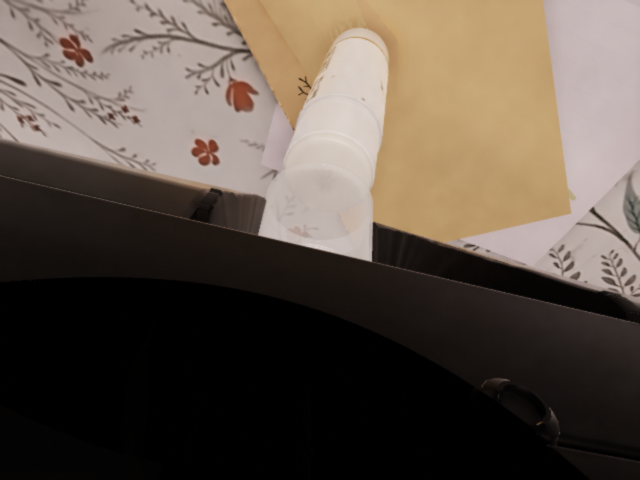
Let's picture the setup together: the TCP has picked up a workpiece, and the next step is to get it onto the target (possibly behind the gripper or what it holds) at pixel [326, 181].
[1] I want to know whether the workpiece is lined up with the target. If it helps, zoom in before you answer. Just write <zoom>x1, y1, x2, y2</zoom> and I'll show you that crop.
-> <zoom>210, 110, 370, 270</zoom>
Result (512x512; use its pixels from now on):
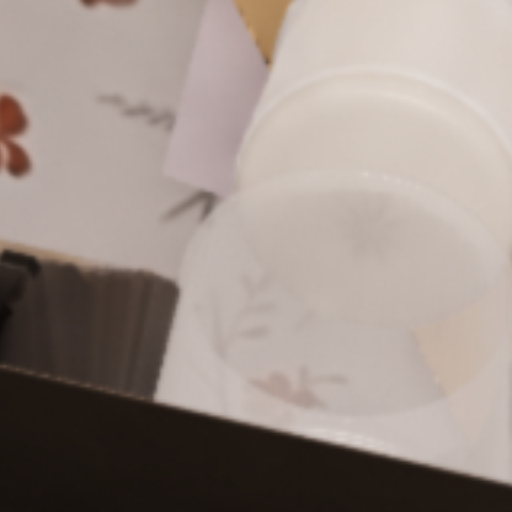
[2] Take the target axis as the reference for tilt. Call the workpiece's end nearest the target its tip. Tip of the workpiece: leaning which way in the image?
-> Left
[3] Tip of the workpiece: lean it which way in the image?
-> Right
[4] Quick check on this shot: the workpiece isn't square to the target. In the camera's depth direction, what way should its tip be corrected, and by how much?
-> Away from the camera, 5°
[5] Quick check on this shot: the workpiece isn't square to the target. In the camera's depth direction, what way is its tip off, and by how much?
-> Toward the camera, 5°
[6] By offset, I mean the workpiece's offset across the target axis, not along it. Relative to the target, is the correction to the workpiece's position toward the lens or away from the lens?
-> Toward the lens
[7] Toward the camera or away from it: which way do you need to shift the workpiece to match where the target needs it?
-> Toward
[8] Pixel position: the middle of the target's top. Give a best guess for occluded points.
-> (371, 230)
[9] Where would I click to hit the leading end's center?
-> (349, 304)
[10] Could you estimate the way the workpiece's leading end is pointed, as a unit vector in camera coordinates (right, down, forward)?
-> [0.08, -0.73, 0.68]
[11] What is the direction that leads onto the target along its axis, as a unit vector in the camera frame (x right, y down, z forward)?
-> [0.16, -0.65, 0.74]
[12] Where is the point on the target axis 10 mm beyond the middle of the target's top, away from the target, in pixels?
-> (350, 306)
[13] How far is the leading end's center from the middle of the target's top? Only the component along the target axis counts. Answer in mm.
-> 5 mm
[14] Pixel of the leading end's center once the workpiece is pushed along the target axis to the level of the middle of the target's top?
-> (358, 269)
